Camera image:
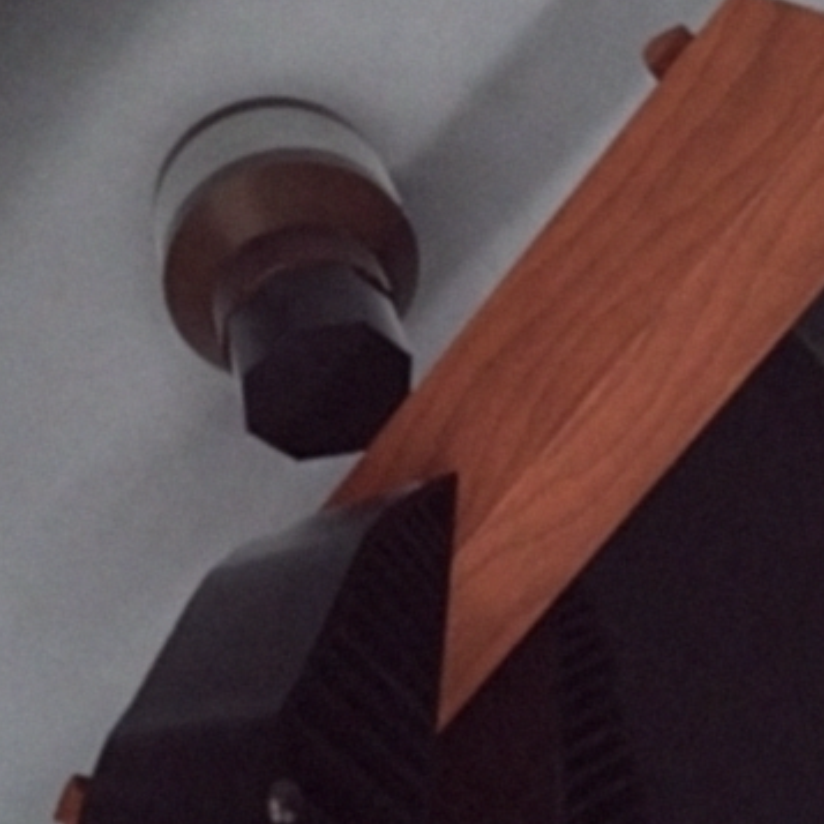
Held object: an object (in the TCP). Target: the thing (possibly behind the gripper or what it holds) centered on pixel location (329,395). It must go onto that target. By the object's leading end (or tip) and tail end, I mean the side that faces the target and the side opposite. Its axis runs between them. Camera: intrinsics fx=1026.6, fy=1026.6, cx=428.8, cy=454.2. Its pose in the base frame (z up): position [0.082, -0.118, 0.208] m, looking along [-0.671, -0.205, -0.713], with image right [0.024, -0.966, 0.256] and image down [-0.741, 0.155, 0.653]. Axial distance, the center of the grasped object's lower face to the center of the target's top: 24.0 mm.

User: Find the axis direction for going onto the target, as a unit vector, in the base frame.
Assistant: [0.00, 0.00, -1.00]

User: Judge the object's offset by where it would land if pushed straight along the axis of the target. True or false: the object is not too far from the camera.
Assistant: True

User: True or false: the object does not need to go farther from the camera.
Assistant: False

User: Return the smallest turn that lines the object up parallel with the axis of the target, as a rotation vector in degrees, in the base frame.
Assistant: [-13, -5, 0]

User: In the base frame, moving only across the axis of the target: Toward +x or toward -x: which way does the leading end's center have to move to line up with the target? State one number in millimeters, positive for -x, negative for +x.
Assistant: +9.7

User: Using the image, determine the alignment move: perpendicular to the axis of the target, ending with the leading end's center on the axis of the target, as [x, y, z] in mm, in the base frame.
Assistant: [-9.7, -2.1, 0.0]

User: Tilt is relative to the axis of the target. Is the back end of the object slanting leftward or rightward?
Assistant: It slants rightward.

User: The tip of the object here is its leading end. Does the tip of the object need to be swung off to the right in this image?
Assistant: Yes.

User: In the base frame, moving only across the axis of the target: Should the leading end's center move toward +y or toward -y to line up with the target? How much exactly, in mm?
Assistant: -y, 2.1 mm

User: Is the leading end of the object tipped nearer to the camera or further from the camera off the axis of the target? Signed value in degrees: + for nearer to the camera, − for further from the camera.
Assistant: -3

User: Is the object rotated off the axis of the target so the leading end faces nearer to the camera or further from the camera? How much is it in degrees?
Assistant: Further, 3 degrees
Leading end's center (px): (342, 444)
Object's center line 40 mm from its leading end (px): (471, 613)
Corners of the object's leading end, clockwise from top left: (650, 33), (666, 54), (85, 787), (60, 783)
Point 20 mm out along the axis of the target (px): (352, 471)
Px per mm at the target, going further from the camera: 4.4
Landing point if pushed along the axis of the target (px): (314, 352)
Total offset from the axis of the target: 9.9 mm
